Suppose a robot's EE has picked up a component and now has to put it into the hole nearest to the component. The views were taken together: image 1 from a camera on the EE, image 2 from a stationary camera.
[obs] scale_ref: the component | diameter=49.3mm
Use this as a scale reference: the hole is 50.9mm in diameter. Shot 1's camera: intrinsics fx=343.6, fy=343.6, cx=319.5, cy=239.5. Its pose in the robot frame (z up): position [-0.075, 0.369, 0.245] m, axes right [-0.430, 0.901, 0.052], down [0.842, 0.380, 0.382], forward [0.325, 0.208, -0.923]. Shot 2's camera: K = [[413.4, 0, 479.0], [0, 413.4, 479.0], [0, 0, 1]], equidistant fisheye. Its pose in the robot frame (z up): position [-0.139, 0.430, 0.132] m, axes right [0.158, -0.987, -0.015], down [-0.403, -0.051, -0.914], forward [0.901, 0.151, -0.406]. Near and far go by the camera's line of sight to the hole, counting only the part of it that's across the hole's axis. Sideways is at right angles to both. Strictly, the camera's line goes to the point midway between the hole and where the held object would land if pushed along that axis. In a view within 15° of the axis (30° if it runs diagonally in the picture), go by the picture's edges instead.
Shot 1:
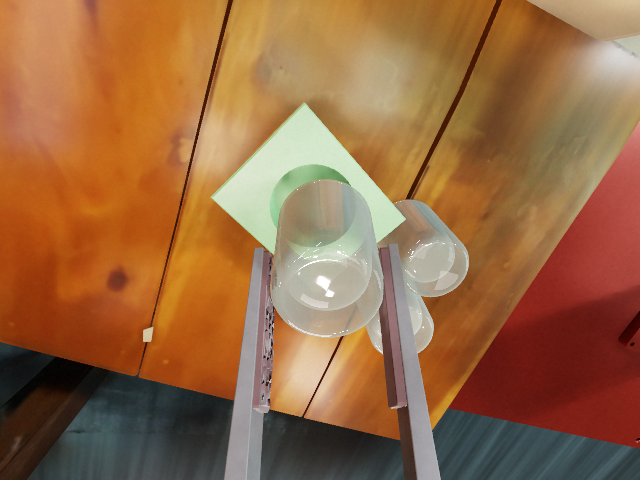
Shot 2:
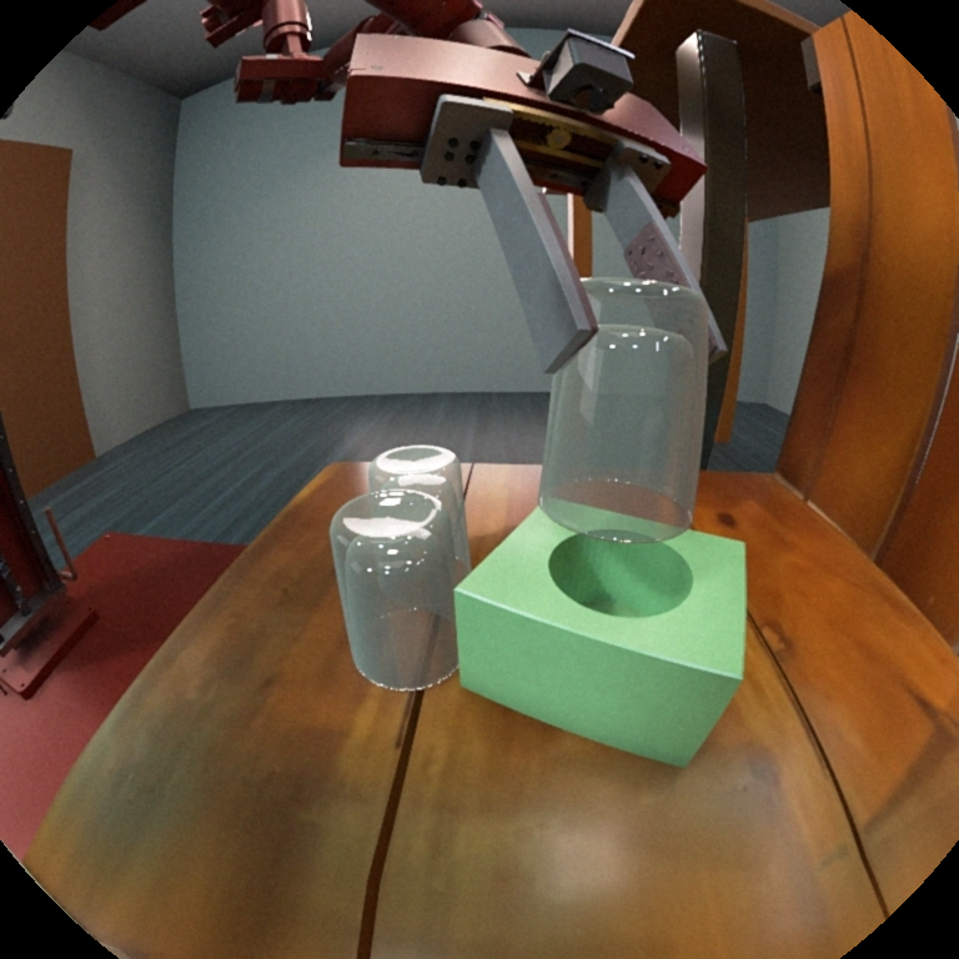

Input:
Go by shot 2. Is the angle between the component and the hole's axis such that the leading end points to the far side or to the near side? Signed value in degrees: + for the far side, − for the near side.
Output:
-4

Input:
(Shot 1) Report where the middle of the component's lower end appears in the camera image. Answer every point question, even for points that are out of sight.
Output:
[325, 224]

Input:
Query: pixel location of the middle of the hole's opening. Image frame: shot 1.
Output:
[313, 207]

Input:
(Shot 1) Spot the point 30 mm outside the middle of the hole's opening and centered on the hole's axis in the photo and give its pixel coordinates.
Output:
[315, 225]

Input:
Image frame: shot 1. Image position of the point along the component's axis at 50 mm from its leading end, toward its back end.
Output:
[326, 273]

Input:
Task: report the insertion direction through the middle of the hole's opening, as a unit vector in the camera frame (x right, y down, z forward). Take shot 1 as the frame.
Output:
[-0.05, -0.38, 0.92]

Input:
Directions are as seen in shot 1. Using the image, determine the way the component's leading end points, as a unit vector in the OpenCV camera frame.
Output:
[0.00, -0.44, 0.90]

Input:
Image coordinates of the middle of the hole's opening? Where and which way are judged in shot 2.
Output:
[621, 567]

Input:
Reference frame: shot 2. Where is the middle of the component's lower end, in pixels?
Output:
[615, 507]

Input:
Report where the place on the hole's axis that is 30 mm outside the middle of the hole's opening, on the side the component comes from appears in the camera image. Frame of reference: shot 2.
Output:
[635, 487]

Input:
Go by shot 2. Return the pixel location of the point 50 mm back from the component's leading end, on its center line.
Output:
[633, 343]

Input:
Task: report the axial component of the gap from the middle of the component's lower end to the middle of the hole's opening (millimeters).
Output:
23.2 mm

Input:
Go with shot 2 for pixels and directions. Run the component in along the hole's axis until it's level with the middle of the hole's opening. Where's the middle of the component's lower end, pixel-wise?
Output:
[605, 567]

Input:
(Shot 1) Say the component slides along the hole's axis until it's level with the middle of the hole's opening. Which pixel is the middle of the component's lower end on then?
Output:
[322, 210]

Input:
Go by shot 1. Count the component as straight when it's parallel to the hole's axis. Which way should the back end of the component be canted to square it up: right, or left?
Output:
It should be canted right.

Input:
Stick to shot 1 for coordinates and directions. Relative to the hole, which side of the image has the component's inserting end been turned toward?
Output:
Right

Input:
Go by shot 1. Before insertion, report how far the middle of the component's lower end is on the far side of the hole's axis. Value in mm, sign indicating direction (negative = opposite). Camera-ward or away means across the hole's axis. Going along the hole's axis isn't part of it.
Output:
2.7

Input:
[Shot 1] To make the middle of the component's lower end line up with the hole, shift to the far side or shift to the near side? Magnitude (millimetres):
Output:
Near side, 2.7 mm
